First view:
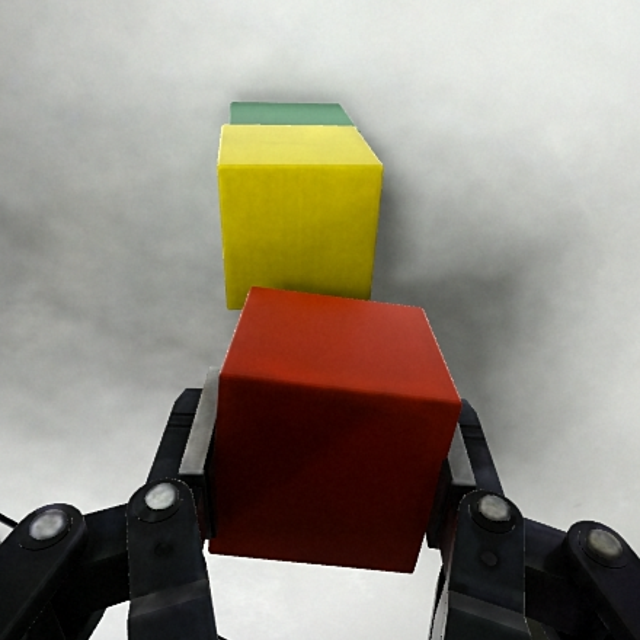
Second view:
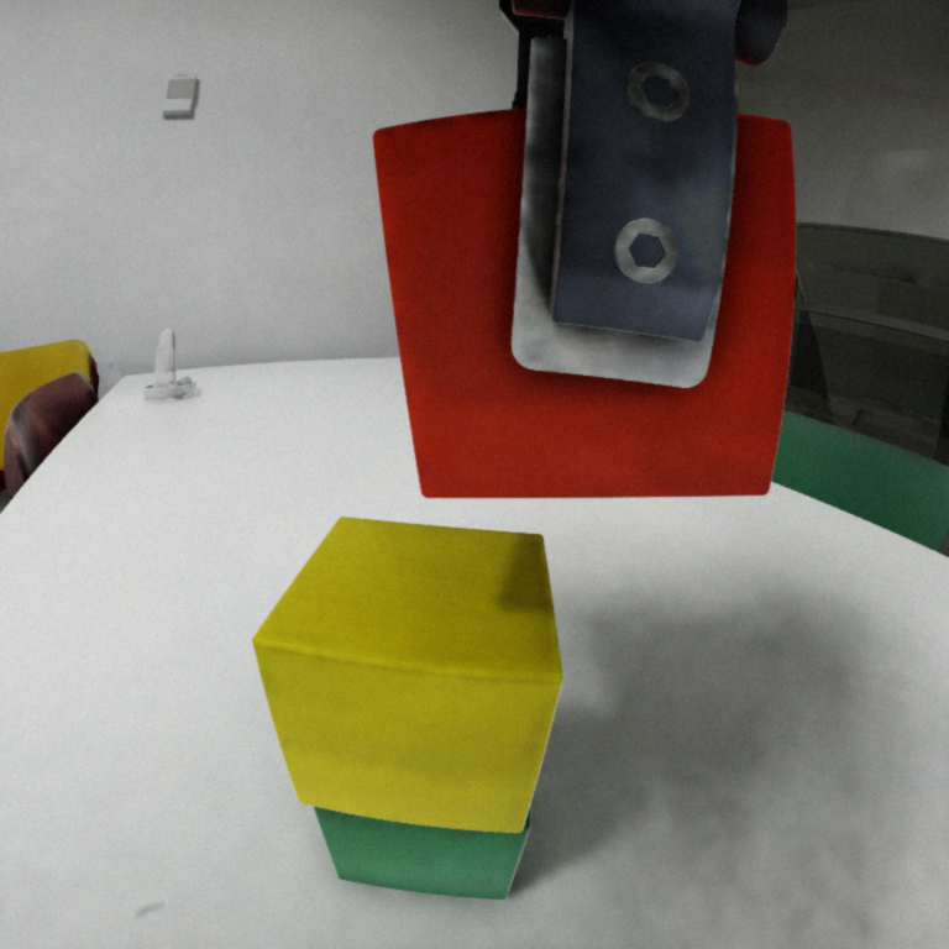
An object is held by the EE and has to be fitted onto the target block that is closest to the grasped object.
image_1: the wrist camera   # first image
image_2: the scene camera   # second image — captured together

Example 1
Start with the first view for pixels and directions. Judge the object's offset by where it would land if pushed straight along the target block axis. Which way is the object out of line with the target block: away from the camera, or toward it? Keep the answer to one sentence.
It is out of line away from the camera.
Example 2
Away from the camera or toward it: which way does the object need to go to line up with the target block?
toward
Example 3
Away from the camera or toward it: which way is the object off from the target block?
away
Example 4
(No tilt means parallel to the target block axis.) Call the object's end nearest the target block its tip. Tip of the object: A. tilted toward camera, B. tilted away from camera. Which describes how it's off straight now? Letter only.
B
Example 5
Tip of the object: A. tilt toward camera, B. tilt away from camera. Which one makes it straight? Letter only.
A
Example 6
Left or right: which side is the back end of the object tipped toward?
Left
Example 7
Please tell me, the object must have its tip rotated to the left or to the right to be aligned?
To the left.
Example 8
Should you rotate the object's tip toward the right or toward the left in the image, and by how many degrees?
Toward the left, 6.0°
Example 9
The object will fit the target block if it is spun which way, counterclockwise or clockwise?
counterclockwise
